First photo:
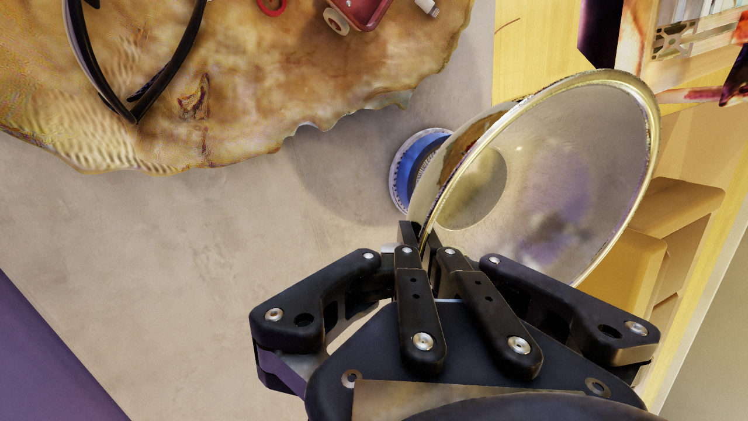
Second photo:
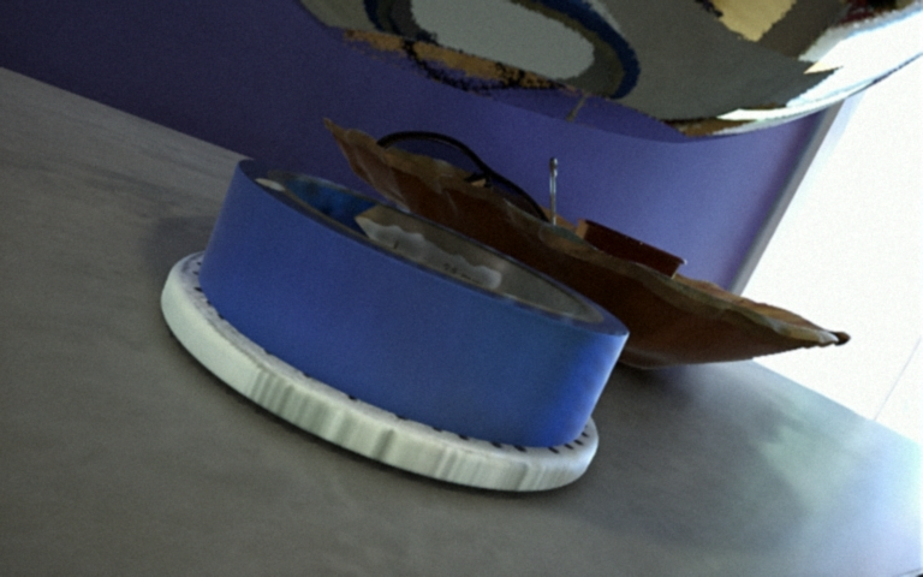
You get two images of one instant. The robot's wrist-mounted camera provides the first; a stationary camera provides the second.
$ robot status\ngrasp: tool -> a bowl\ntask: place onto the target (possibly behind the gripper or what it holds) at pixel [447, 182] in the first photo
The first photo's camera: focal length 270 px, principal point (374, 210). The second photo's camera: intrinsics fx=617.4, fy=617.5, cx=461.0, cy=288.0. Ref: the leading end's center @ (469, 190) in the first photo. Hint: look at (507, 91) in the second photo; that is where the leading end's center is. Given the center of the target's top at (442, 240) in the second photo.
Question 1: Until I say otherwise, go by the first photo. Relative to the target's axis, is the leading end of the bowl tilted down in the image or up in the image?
Up

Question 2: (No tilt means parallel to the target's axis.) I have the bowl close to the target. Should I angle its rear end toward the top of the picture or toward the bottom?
Top

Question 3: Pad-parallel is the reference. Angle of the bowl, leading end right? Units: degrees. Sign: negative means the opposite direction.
-22

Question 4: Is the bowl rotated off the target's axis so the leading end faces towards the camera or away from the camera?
Towards

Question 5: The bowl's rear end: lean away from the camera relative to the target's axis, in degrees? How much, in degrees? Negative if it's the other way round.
+3

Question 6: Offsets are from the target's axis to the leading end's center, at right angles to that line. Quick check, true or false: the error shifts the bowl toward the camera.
True

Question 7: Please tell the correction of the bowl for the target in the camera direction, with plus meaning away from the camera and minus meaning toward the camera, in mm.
+4.6 mm
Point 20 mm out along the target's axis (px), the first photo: (460, 187)
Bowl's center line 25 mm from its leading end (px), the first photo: (489, 203)
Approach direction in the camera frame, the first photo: [-0.37, -0.34, 0.87]
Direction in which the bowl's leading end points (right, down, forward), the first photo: [-0.36, -0.46, 0.81]
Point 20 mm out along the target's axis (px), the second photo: (476, 160)
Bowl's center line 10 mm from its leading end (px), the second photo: (520, 46)
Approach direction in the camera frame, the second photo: [-0.40, 0.90, 0.16]
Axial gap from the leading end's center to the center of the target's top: 37.4 mm
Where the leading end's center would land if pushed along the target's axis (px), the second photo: (443, 239)
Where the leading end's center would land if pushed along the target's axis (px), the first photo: (444, 180)
